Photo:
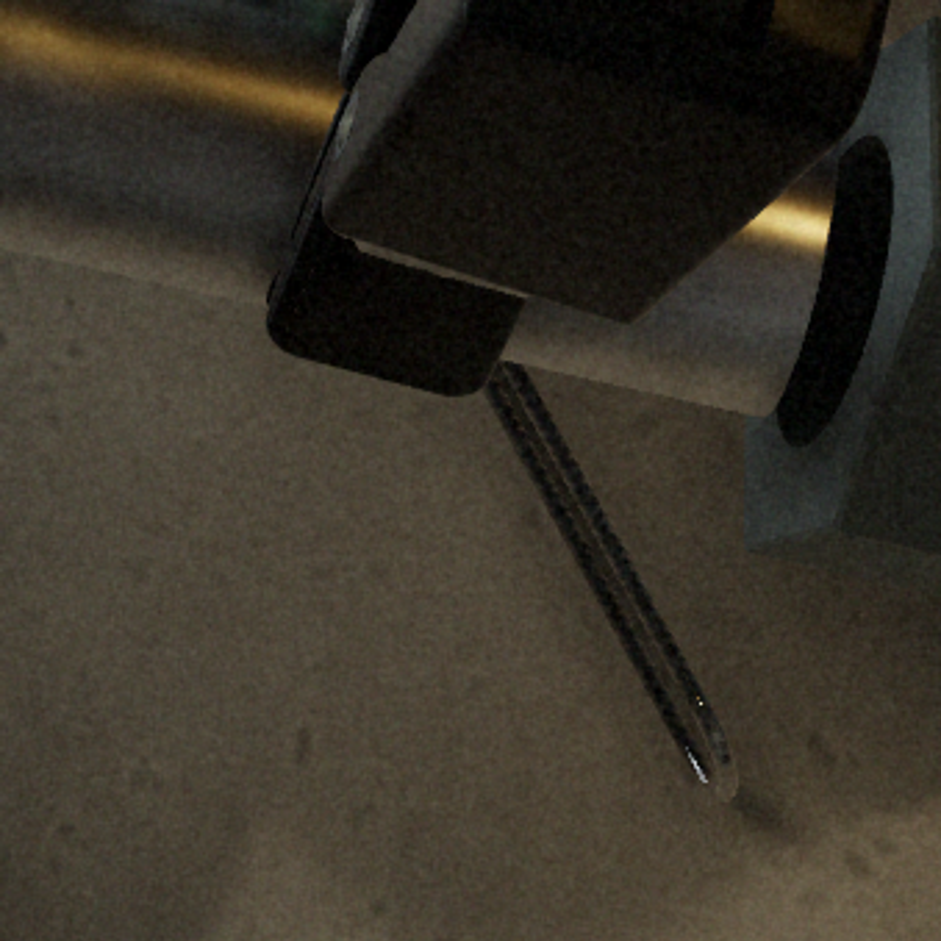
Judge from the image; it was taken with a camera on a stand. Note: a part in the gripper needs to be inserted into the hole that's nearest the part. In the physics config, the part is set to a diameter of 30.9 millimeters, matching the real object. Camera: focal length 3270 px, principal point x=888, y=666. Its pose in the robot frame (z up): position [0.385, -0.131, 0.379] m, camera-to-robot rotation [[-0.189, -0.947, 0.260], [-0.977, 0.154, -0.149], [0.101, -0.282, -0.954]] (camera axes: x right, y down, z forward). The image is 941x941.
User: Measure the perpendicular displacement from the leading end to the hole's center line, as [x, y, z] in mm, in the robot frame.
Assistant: [-2.0, 0.5, 0.5]
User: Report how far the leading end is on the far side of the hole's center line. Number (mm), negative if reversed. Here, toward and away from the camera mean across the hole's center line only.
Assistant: 1.3
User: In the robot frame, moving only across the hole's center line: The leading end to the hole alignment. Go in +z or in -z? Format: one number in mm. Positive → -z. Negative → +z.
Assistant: -0.5
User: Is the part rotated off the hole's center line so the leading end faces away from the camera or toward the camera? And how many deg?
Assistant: toward, 6°
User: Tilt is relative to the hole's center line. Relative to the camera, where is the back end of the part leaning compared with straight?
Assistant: Away from the camera
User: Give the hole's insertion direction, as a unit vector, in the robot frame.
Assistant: [-0.29, -0.92, -0.27]
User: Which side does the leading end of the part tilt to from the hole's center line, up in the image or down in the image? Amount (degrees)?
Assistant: up, 1°
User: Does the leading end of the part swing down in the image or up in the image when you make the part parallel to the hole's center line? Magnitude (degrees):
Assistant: down, 1°
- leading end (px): x=797, y=265
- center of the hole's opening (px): x=832, y=291
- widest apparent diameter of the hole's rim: 322 px
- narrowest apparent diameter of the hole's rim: 90 px
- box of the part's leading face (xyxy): [756, 112, 840, 417]
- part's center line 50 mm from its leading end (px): x=296, y=148
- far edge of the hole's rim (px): x=790, y=280
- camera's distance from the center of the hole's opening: 32.8 cm
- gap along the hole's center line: 3.8 mm
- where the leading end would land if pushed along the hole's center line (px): x=832, y=274
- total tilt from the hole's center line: 6°
